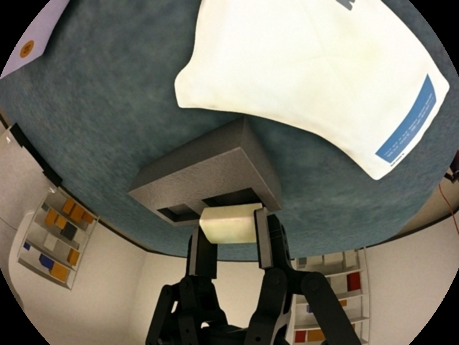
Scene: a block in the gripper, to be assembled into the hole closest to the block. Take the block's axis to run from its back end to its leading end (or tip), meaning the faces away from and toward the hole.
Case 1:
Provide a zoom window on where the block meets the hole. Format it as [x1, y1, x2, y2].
[170, 140, 300, 270]
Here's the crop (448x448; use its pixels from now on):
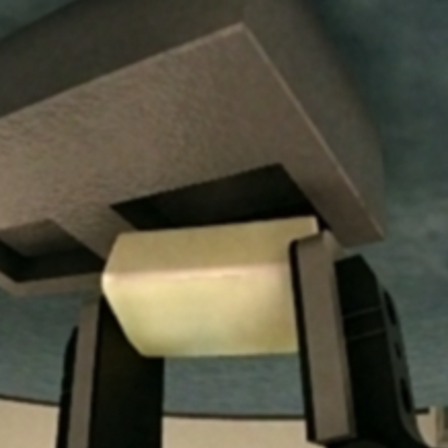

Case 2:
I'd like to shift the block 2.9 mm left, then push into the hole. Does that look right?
Not yet. Tilt the block's back end 2° right and 18° farther from the camera, pivoting on its leading end. Turn it 15° counterclockwise, as seen from its back end. Then make that move, and slide it straight in.

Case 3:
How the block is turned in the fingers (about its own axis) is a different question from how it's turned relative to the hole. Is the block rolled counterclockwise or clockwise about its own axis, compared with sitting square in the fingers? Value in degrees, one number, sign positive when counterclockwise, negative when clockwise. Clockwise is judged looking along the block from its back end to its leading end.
-15

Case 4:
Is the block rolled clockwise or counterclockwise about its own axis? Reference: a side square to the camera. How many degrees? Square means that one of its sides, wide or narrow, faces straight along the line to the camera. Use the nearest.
20° counterclockwise
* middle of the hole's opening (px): [219, 219]
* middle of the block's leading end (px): [226, 264]
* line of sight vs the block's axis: 46°
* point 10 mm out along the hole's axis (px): [214, 258]
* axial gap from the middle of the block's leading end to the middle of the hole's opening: 11.3 mm
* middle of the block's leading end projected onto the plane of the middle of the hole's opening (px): [232, 219]
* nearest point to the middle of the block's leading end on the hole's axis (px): [213, 263]
